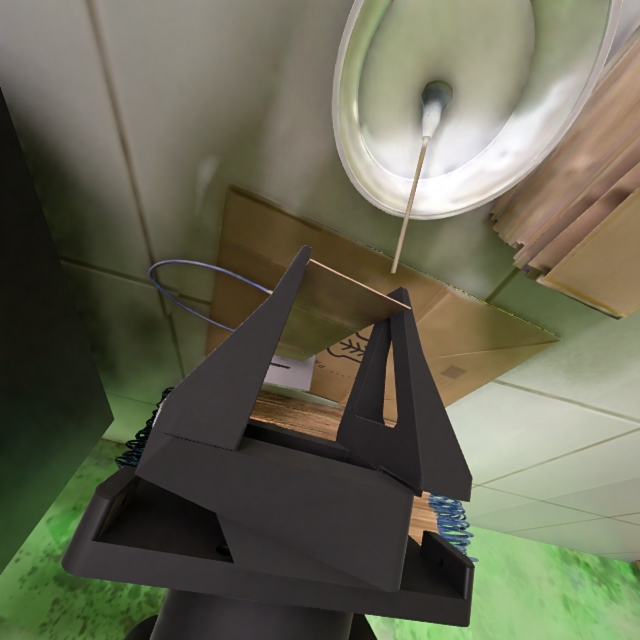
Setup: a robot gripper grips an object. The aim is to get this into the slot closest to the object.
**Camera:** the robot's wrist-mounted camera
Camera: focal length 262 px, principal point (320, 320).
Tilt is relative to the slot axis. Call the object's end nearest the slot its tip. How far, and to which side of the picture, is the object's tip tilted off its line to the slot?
4° to the left

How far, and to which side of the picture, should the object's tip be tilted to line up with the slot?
4° to the right

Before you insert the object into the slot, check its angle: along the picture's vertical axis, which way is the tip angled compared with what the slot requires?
Down

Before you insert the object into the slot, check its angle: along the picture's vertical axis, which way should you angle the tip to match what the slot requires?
Up

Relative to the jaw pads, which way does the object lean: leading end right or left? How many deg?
left, 1°

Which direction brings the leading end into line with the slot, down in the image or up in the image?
down

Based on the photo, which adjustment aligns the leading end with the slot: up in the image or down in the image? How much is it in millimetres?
down, 5.3 mm

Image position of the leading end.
(280, 356)

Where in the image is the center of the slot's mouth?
(265, 362)

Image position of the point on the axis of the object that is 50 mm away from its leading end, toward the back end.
(293, 344)

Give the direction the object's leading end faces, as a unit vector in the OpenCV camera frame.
[-0.34, 0.30, 0.89]

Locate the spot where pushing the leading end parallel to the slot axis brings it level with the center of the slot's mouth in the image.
(279, 356)
